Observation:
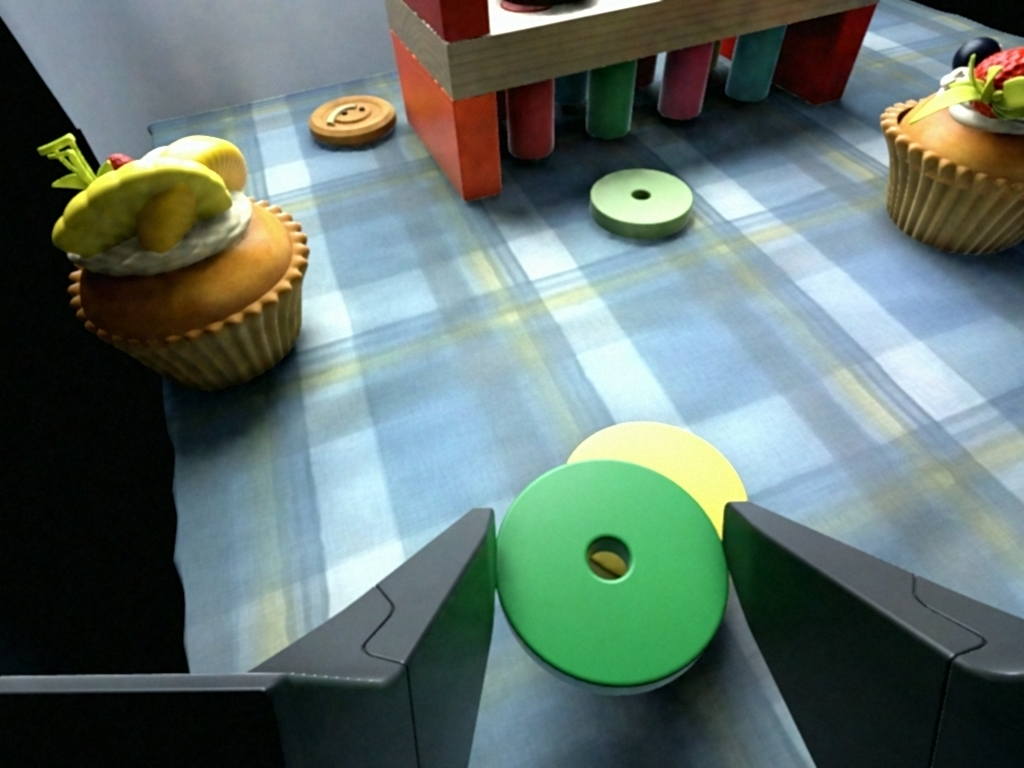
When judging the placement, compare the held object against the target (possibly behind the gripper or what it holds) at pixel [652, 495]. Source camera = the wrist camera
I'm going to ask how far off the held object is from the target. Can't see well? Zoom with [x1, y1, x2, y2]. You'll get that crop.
[280, 138, 910, 768]
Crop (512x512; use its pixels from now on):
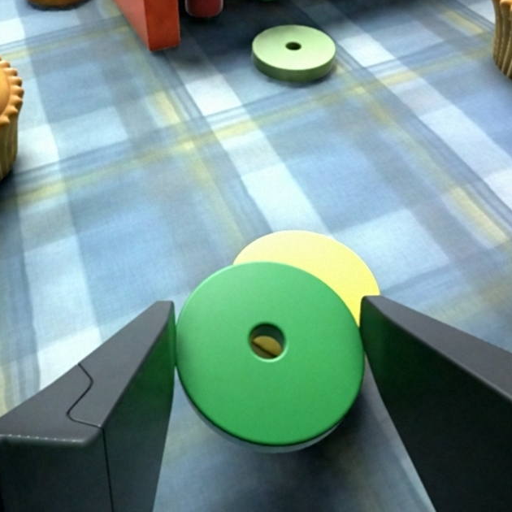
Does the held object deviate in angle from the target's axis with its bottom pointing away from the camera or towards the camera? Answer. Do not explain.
Away
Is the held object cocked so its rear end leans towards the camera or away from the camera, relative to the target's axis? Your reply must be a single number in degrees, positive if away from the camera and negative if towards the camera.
-2.8
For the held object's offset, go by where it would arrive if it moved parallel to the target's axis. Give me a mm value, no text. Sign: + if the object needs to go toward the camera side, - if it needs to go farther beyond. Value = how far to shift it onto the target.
-25.0
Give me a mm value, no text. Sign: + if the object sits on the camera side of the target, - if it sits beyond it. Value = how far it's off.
25.0
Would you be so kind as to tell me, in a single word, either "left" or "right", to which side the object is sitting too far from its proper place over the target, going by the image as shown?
left
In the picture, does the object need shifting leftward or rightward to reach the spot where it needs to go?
It needs shifting rightward.
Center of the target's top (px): (302, 290)
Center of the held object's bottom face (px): (264, 353)
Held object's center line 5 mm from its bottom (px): (266, 345)
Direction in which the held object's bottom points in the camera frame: [0.06, 0.62, 0.79]
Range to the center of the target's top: 13.9 cm
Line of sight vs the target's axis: 31.4°
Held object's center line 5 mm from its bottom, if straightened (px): (266, 344)
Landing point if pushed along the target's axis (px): (262, 367)
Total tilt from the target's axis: 2.8°
